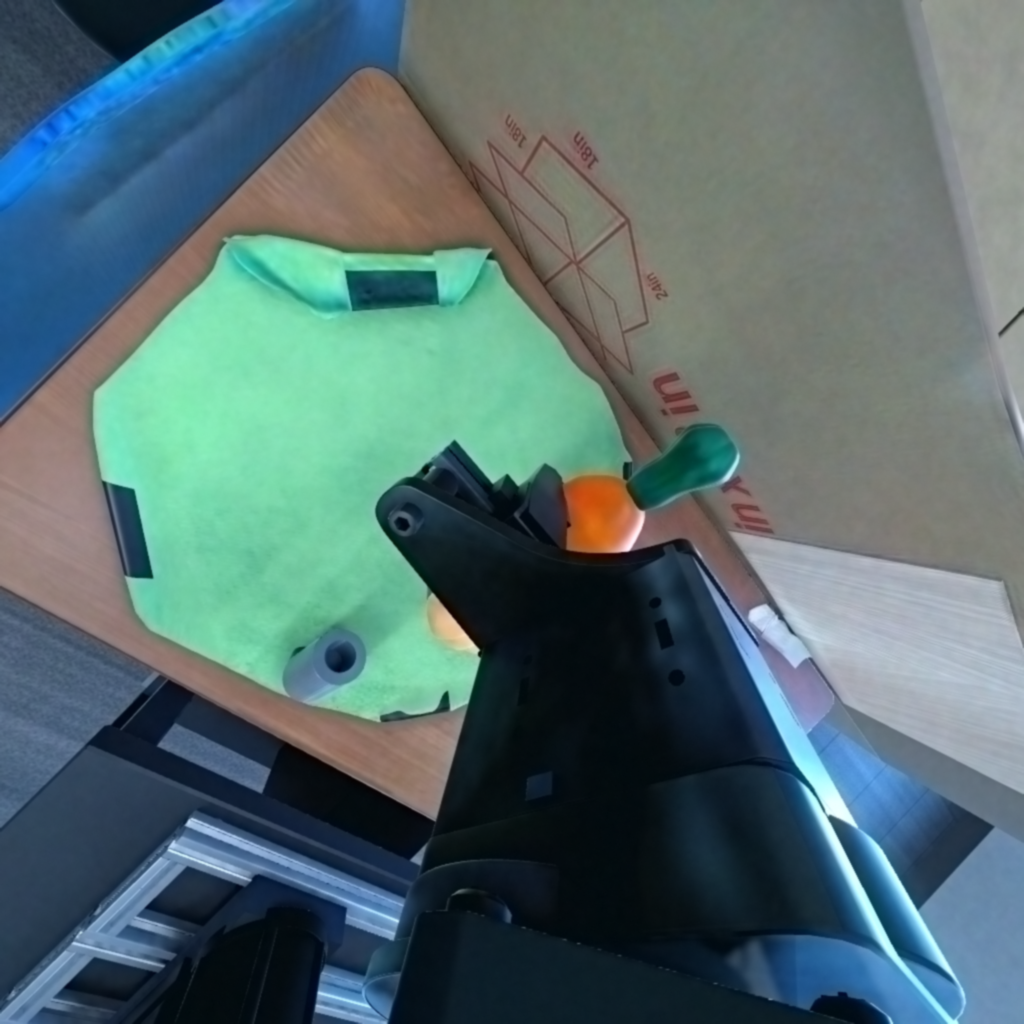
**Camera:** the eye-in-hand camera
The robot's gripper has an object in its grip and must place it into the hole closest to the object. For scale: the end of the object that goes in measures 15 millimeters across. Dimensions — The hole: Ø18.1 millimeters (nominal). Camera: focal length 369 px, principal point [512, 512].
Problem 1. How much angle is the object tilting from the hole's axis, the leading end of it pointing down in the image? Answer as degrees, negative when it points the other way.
0.0
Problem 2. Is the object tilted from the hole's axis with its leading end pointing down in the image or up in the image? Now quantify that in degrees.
0.0°
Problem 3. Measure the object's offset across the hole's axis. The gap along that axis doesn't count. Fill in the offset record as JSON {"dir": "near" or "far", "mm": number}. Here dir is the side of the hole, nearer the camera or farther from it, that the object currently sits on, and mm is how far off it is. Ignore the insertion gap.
{"dir": "near", "mm": 3}
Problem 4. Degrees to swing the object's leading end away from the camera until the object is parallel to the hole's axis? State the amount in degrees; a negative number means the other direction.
0.8
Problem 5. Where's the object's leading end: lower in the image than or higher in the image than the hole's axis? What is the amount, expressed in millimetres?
3 mm lower
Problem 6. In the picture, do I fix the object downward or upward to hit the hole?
Fix it upward in the picture.
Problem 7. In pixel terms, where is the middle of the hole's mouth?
[340, 655]
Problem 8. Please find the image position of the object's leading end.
[442, 601]
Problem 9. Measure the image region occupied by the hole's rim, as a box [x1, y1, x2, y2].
[324, 639, 356, 672]
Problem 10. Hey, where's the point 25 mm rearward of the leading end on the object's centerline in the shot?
[481, 578]
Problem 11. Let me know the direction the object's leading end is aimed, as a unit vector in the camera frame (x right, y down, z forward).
[-0.71, 0.49, 0.51]
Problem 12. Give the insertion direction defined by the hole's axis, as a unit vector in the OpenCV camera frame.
[-0.70, 0.49, 0.52]
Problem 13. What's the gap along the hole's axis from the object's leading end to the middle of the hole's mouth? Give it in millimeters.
97 mm
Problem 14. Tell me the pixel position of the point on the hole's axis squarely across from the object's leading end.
[443, 592]
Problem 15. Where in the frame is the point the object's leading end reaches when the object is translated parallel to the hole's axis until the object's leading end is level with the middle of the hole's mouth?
[339, 663]
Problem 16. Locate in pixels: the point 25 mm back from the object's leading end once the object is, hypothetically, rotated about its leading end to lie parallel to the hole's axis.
[480, 579]
